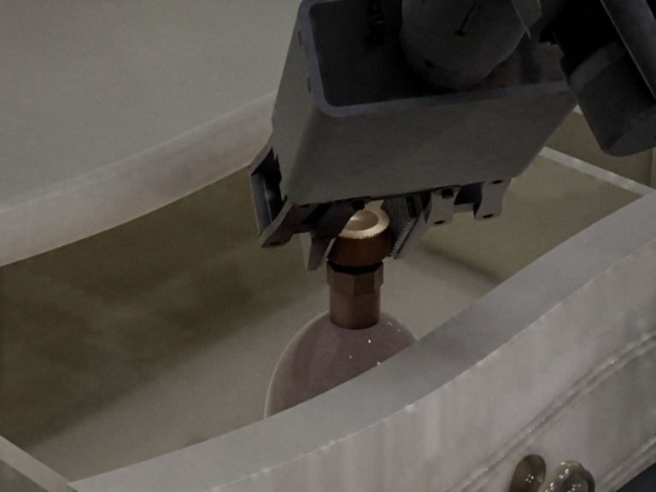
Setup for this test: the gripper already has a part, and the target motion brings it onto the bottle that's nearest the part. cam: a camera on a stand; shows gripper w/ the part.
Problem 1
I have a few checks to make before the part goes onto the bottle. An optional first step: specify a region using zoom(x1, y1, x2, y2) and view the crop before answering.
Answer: zoom(300, 180, 400, 280)
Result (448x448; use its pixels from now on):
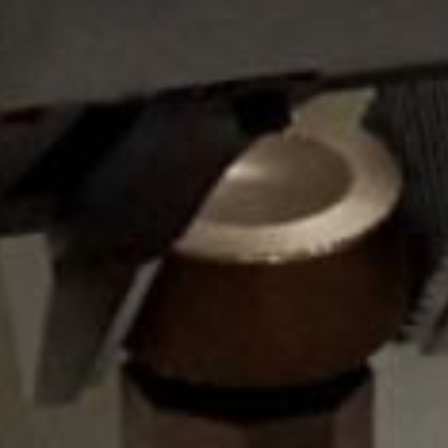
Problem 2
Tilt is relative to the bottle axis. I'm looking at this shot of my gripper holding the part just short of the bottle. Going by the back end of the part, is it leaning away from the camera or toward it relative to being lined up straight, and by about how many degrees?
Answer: Toward the camera, 3°
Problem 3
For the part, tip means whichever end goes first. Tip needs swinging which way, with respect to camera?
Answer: Toward the camera.
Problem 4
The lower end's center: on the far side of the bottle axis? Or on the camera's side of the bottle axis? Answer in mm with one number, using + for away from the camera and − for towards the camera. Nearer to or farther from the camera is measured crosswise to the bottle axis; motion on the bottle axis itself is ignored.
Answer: 5.1
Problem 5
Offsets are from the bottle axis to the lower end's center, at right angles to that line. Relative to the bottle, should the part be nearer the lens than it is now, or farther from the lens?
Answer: Nearer
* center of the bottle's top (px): (246,368)
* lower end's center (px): (253,311)
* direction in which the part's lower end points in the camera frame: [0.01, 0.86, 0.50]
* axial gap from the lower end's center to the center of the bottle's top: 3.4 mm
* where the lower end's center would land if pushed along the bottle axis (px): (252,343)
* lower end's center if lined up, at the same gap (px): (247,336)
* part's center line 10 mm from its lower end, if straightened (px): (253,216)
